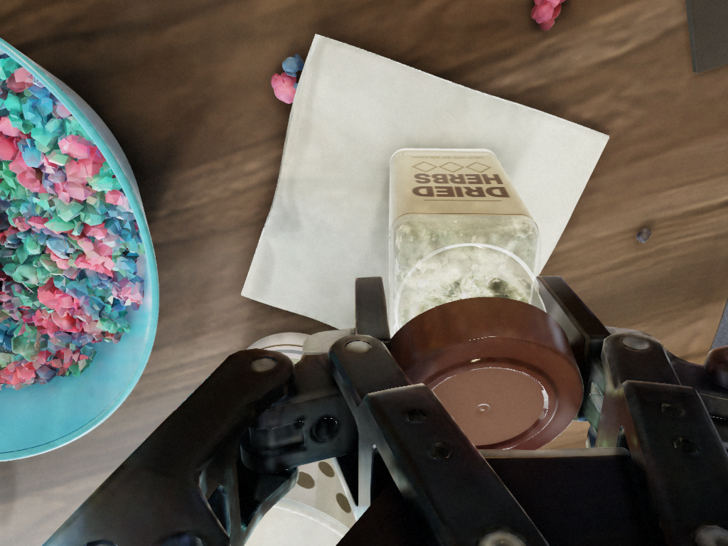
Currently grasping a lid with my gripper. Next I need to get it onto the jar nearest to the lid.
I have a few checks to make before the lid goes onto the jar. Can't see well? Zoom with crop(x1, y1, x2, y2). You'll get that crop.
crop(320, 240, 590, 510)
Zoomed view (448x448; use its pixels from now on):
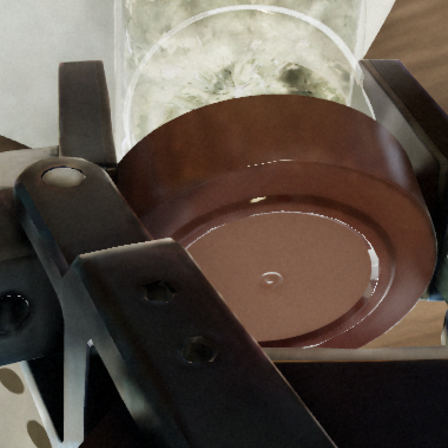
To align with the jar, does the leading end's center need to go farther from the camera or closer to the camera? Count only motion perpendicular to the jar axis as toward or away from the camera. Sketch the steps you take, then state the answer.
Leading end at [255, 210], jar at [253, 150]
Gap along the axis ≈ 13.9 mm
Pushed straight on, it lands at [243, 158]
Its miss has a component of 6.3 px farther from the camera
Scale that way ≈ 5.5 px/mm
Offset = 6.3 / 5.5 = 1.1 mm
Final answer: closer
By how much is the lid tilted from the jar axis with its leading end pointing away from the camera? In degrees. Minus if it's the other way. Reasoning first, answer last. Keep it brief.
If it were straight, the lid would be seen about 36° from end-on
It's seen about 49° from end-on
Its back end leans 49 - 36 = 13° farther from the camera, so its leading end points closer to the camera
Final answer: -13
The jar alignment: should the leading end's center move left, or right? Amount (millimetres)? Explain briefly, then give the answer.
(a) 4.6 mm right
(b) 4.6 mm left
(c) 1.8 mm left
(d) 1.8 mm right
Leading end at [255, 210], jar at [253, 150]
Gap along the axis ≈ 13.9 mm
Pushed straight on, it lands at [243, 158]
Its miss has a component of 11.6 px left
Scale that way ≈ 6.53 px/mm
Offset = 11.6 / 6.53 = 1.8 mm
Final answer: d
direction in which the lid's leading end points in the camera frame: [-0.02, -0.63, 0.78]
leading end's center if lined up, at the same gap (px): [266, 201]
